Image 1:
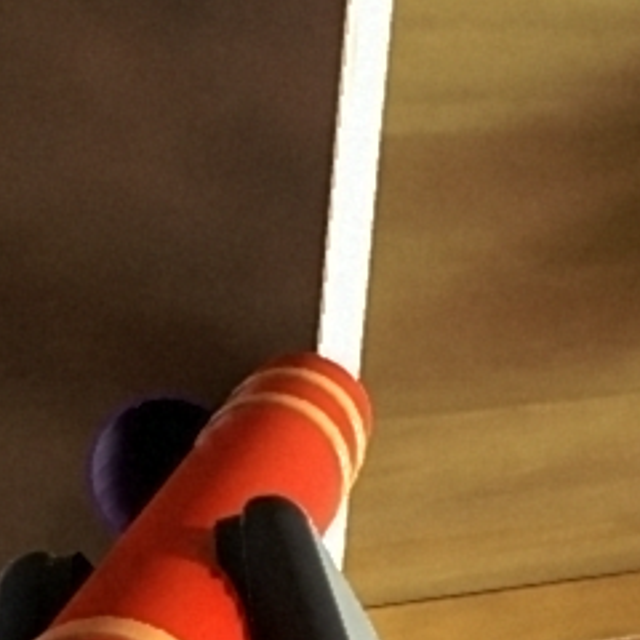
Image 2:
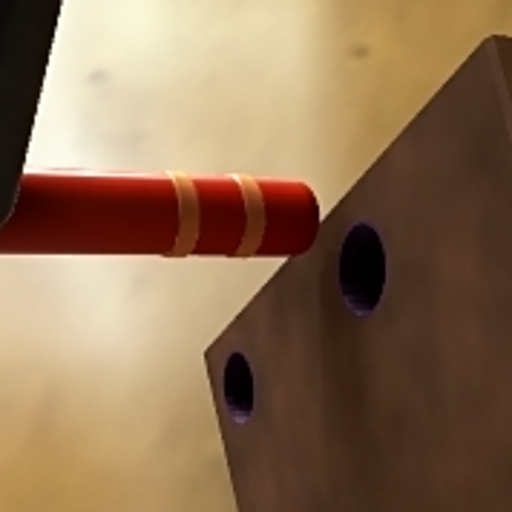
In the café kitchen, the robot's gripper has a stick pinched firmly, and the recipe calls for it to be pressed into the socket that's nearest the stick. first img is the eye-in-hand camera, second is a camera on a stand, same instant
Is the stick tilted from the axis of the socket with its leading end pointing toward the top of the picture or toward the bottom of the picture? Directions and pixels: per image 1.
up

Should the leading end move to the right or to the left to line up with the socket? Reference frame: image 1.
left

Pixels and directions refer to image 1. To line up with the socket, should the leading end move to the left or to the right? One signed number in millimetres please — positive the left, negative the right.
7.9

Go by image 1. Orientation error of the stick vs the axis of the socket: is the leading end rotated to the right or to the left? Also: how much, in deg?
right, 1 deg

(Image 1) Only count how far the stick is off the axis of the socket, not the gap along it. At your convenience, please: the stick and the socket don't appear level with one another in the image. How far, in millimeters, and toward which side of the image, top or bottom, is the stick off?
Toward the top, 3.8 mm

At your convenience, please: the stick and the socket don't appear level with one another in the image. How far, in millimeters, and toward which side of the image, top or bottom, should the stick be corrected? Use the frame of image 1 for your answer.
Toward the bottom, 3.8 mm

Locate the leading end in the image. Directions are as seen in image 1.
[306, 413]

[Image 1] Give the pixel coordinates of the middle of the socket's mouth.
[167, 474]

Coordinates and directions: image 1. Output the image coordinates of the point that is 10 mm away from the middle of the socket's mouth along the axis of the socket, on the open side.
[136, 509]

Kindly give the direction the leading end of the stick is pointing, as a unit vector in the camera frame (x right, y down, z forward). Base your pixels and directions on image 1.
[0.12, -0.23, 0.97]

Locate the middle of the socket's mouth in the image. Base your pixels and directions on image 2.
[361, 269]

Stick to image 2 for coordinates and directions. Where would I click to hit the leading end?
[306, 219]

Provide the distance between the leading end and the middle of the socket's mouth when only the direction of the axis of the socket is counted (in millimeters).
2.0 mm

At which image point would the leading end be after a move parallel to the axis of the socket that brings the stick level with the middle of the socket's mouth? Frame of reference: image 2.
[323, 219]

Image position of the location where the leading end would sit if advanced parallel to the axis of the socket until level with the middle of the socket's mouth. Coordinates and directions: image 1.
[310, 408]

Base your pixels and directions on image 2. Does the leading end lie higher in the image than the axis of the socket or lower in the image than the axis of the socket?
higher
